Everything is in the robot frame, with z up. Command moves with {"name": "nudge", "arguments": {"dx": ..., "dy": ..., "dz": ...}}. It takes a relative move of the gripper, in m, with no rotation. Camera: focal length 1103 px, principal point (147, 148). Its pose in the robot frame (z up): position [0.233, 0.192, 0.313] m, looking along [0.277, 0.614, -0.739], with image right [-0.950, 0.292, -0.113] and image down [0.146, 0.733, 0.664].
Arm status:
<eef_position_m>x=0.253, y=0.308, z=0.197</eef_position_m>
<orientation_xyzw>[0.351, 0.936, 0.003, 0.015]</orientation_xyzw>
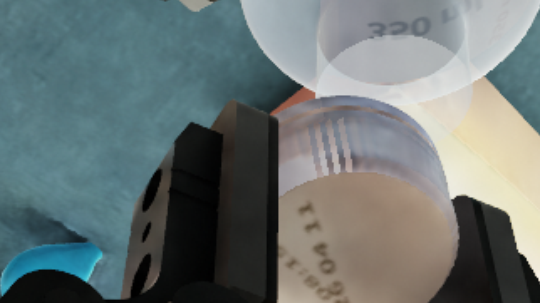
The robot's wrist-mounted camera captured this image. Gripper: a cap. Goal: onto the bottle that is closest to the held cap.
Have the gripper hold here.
{"name": "nudge", "arguments": {"dx": 0.000, "dy": 0.000, "dz": 0.000}}

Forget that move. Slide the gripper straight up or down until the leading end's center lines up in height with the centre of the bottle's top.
{"name": "nudge", "arguments": {"dx": 0.000, "dy": 0.000, "dz": -0.019}}
